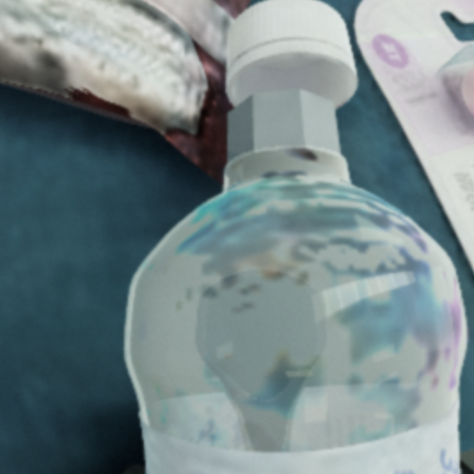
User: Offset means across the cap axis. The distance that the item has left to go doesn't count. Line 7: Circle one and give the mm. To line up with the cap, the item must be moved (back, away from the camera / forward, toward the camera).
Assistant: Forward, toward the camera, 2 mm

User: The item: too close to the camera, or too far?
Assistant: Too far

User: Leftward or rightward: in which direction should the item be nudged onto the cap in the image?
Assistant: Rightward

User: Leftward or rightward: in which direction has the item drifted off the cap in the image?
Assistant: Leftward

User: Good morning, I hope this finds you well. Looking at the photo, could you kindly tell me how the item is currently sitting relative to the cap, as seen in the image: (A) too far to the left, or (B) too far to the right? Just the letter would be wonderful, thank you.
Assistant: A
